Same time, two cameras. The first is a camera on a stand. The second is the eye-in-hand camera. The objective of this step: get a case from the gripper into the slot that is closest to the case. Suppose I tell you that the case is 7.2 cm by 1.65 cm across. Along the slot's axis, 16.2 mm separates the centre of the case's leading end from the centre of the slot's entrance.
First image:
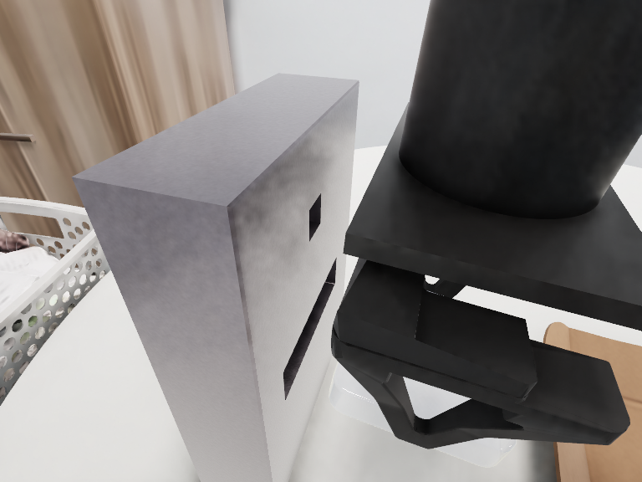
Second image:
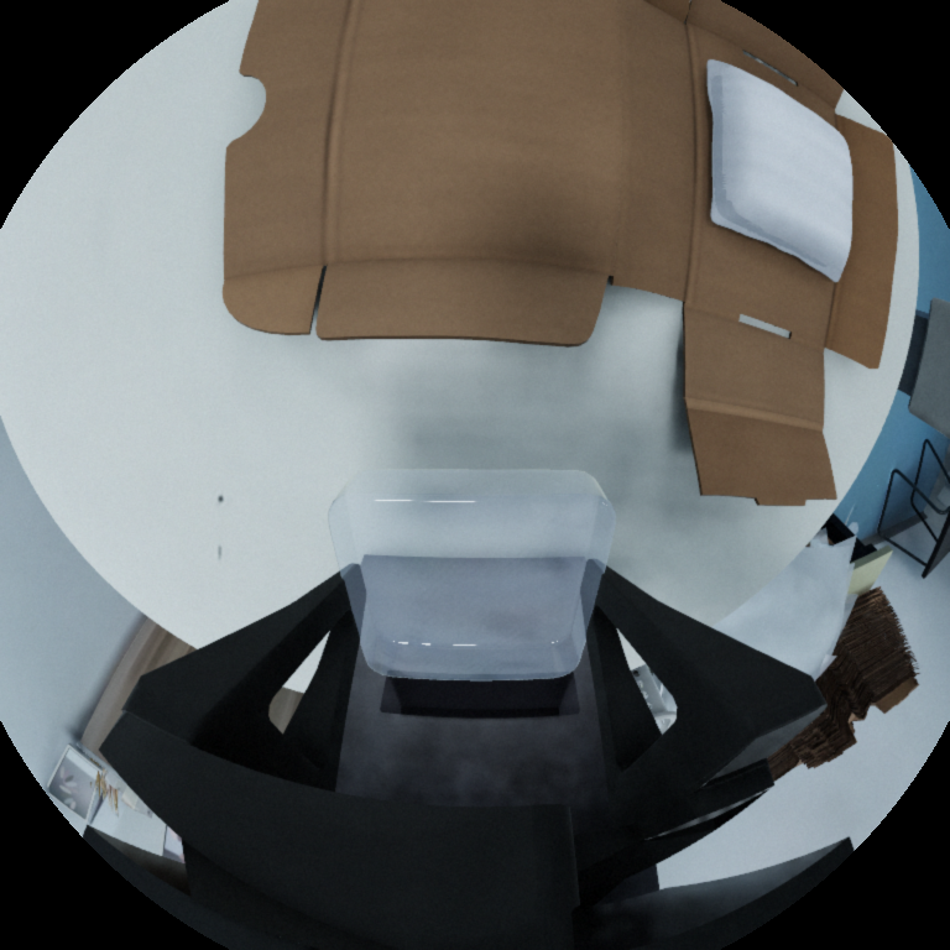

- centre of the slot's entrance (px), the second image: (480, 695)
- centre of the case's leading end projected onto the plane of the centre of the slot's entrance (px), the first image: (316, 322)
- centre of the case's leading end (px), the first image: (348, 330)

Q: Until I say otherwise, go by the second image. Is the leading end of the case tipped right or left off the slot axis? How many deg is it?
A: 0 degrees

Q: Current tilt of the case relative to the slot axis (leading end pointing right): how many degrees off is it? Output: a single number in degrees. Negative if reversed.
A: 0

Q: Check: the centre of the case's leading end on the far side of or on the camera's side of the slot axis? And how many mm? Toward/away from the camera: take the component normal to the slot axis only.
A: far side, 5.6 mm

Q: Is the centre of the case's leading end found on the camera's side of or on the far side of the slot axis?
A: far side
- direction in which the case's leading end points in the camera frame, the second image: [0.00, 0.91, 0.41]
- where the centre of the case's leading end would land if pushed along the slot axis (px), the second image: (473, 683)
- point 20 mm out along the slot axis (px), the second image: (480, 671)
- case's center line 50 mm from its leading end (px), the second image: (471, 553)

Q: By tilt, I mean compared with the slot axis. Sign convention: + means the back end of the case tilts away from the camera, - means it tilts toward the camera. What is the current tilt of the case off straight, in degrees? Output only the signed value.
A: +6
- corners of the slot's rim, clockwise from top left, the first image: (336, 255), (335, 283), (285, 401), (283, 372)
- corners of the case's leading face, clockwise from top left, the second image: (387, 642), (558, 643), (565, 678), (379, 676)
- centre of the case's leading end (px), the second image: (472, 663)
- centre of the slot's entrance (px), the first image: (314, 318)
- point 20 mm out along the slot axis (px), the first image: (355, 329)

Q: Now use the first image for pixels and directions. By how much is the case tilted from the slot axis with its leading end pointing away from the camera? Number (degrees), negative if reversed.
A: -5

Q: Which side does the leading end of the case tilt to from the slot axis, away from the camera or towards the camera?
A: towards
